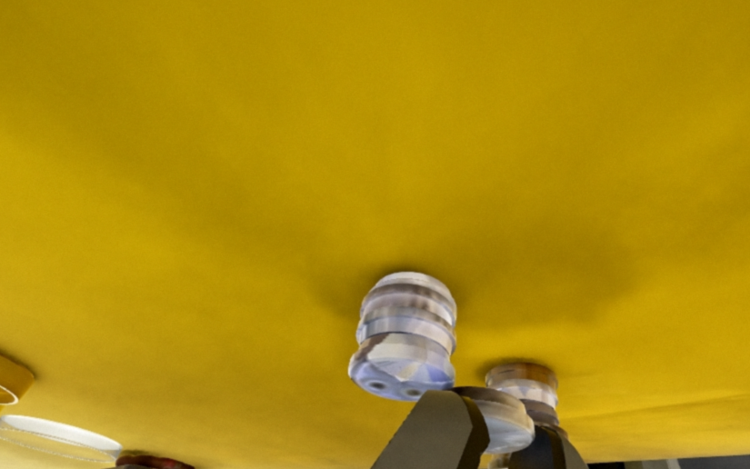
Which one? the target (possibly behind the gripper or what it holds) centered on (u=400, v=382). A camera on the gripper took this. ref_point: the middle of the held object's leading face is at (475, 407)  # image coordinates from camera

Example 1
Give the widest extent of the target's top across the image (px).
108 px

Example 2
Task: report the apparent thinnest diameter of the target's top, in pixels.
45 px

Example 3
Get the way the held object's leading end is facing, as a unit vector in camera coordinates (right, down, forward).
[0.12, -0.72, 0.68]

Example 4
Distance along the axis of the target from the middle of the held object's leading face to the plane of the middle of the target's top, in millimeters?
2.7 mm

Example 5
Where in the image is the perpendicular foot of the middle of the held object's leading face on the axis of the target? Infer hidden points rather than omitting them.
(399, 393)

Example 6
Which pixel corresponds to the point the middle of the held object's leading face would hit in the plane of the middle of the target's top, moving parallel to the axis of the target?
(475, 396)

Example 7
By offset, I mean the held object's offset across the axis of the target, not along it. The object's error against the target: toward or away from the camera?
Away

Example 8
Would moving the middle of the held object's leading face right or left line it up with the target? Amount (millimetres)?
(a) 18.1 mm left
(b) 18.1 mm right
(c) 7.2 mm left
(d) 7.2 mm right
a

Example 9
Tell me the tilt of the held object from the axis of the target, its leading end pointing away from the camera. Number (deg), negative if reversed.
+1

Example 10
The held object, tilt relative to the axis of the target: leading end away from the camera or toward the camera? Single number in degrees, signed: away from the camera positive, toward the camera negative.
+1

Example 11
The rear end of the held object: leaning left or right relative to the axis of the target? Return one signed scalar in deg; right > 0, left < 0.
0
